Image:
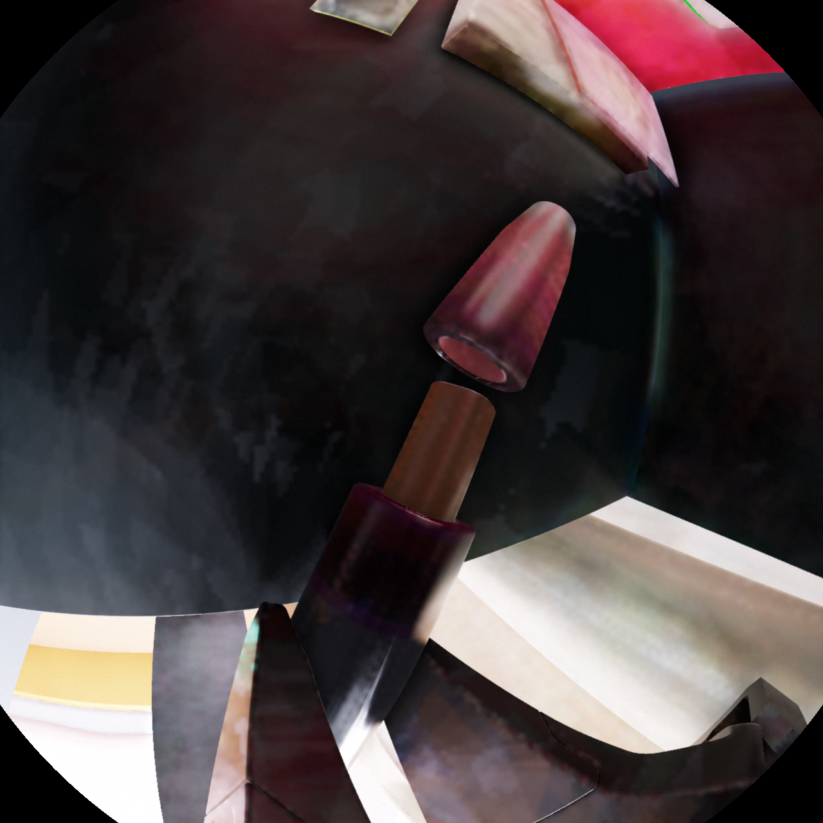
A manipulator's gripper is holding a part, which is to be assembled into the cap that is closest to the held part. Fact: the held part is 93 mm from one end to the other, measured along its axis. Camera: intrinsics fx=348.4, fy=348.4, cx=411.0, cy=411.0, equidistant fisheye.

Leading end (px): (465, 396)

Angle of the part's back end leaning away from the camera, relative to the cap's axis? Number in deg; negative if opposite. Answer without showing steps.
-1
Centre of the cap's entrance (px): (471, 361)
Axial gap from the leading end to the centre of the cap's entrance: 5 mm

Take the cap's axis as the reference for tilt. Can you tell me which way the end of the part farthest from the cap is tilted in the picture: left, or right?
Right
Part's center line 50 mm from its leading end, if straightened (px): (311, 636)
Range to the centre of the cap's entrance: 5.6 cm
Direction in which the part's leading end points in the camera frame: [0.39, -0.91, 0.13]
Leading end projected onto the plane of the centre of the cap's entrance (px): (481, 369)
